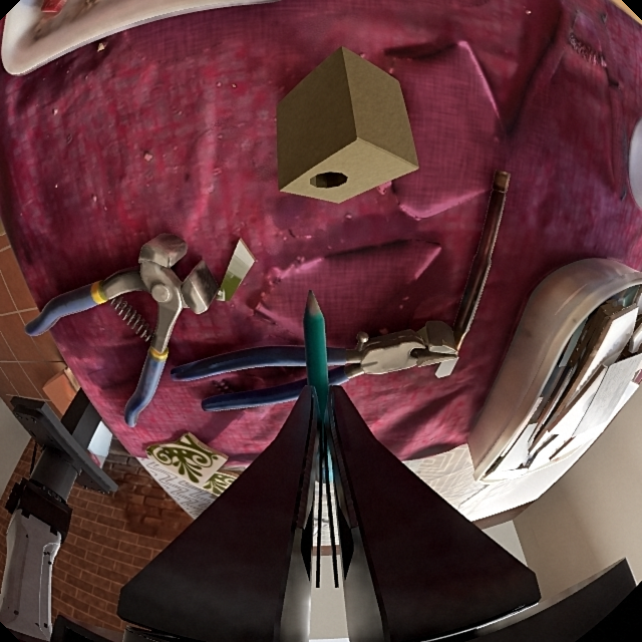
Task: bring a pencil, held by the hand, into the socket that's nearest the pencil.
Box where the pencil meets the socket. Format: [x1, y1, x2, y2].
[170, 90, 450, 370]
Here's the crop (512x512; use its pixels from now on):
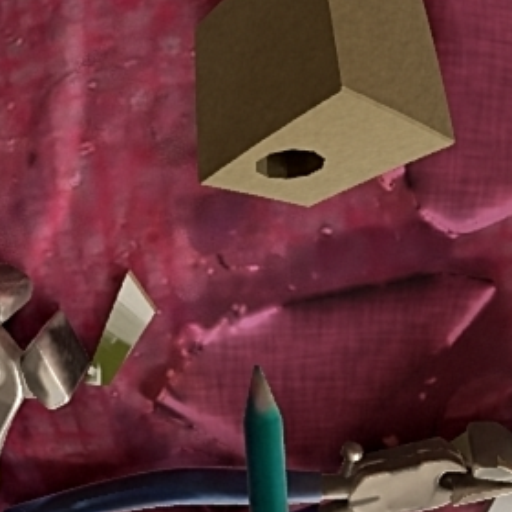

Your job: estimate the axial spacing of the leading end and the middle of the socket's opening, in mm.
34.2 mm

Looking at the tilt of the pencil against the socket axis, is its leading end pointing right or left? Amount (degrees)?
0°

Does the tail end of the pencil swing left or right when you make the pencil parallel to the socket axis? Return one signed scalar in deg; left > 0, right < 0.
0

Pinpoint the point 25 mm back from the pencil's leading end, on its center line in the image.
(266, 507)

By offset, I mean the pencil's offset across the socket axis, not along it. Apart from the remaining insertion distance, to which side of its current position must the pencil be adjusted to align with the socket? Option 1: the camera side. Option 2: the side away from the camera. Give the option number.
1

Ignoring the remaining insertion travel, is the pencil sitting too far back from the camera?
Yes.

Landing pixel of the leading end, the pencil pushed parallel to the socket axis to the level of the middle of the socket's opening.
(244, 181)

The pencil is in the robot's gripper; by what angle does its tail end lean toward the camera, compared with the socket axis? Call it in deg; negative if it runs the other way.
-3

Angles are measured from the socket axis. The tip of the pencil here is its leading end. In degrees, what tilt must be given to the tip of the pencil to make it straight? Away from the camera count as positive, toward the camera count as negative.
+3°

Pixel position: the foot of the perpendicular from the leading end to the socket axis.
(306, 358)

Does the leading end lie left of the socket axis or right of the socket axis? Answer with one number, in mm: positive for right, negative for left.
-8.3

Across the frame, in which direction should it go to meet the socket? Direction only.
right

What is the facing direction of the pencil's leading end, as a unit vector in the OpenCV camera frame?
[-0.07, -1.00, -0.07]

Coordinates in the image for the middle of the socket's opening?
(290, 164)

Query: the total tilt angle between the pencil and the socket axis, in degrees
3°
